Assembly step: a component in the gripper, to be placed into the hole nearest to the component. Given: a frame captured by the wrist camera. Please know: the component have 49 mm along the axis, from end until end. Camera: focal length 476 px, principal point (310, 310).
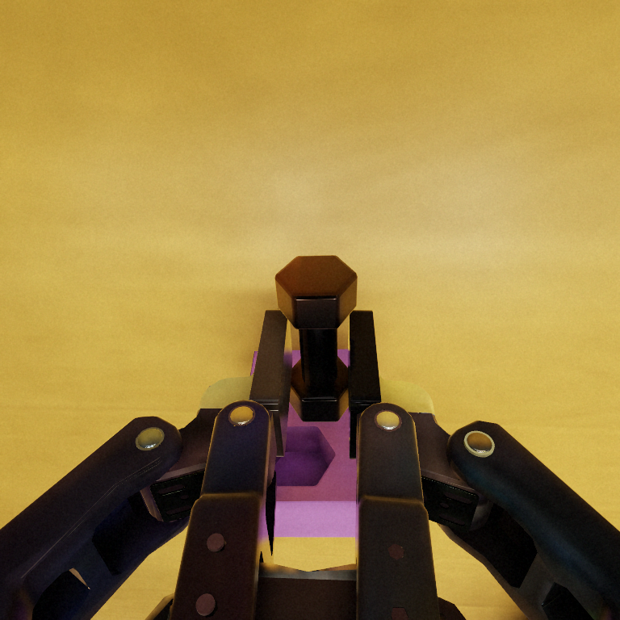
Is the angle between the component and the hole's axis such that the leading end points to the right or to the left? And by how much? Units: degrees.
left, 1.1°
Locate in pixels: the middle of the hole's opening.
(297, 454)
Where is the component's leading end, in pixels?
(320, 400)
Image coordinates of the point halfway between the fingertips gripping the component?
(319, 335)
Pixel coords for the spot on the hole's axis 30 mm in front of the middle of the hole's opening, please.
(290, 399)
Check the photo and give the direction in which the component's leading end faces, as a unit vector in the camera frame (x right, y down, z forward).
[0.04, 0.78, 0.62]
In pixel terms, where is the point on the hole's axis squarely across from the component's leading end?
(290, 402)
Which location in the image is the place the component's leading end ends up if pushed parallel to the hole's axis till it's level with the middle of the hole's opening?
(324, 453)
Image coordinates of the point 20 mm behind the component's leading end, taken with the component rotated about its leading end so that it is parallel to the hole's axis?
(317, 355)
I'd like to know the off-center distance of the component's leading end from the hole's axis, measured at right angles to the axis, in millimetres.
9.6 mm
